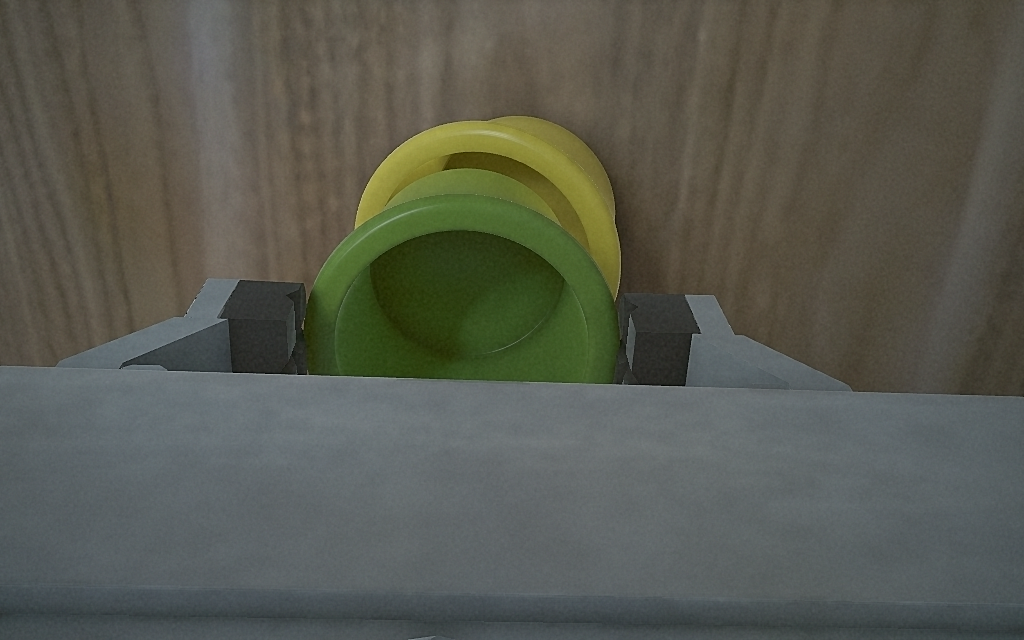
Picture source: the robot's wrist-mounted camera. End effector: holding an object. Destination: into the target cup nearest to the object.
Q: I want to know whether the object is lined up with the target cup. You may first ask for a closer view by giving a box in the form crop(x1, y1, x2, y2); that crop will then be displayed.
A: crop(290, 50, 760, 520)
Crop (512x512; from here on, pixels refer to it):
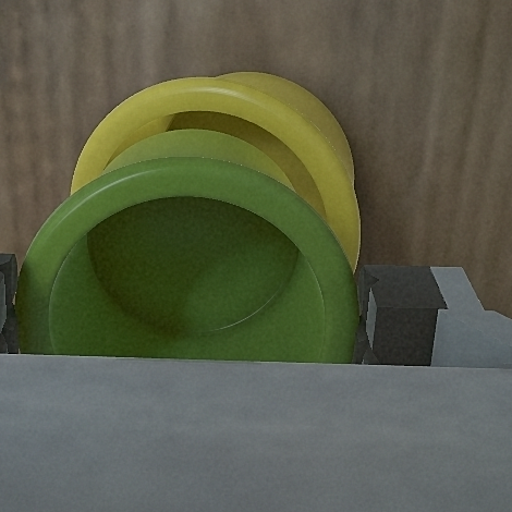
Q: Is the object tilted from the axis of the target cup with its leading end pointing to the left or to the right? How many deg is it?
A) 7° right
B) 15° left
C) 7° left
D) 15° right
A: B
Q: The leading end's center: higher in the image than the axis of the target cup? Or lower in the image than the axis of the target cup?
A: higher
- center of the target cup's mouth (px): (208, 230)
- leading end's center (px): (194, 235)
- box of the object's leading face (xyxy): [82, 128, 304, 334]
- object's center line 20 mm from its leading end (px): (190, 282)
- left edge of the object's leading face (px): (82, 236)
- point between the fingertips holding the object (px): (188, 299)
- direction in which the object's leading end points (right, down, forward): [-0.01, -0.42, 0.91]
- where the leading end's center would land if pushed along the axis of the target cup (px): (205, 220)
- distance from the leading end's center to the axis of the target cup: 1.9 mm
